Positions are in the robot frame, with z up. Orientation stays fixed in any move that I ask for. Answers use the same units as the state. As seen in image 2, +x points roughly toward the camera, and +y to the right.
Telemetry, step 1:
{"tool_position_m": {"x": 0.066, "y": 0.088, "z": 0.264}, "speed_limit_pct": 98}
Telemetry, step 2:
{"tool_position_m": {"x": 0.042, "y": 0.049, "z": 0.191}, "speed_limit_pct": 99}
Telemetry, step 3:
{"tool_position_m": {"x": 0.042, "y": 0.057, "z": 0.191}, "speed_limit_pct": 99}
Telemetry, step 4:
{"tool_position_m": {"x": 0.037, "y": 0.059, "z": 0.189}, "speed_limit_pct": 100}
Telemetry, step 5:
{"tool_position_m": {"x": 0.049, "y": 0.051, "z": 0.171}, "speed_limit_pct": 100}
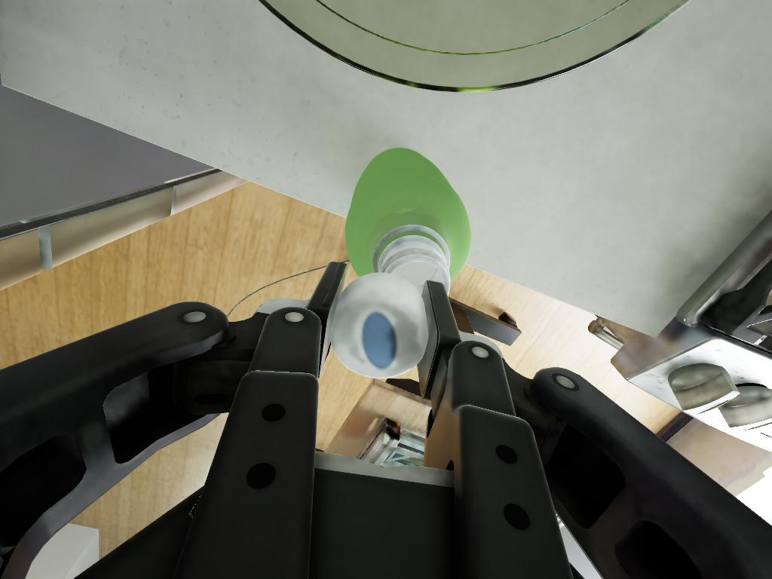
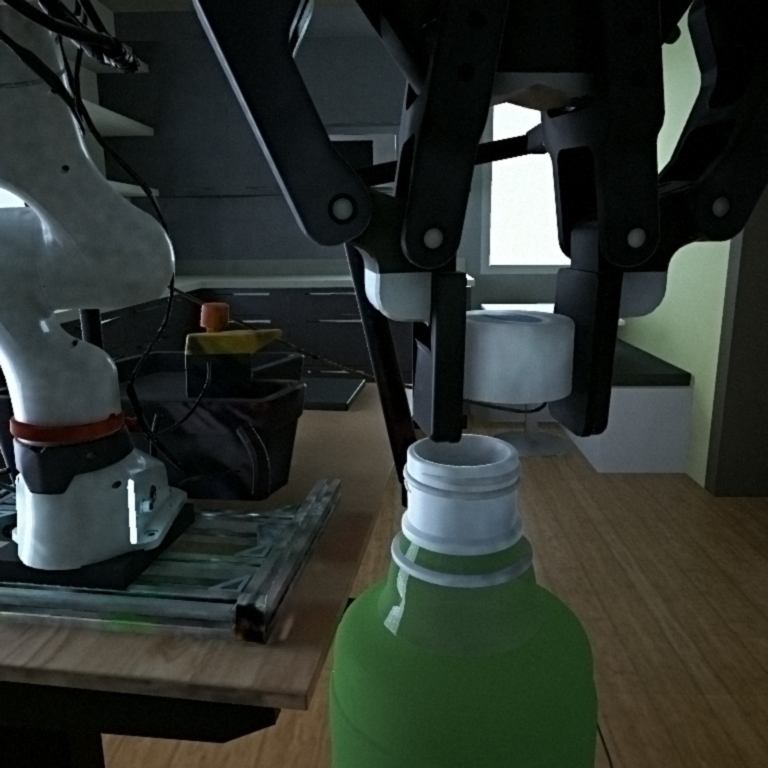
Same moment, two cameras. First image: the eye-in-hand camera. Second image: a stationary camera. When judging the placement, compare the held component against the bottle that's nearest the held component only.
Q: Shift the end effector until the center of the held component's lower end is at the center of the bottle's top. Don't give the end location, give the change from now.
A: {"x": 0.008, "y": -0.010, "z": -0.013}
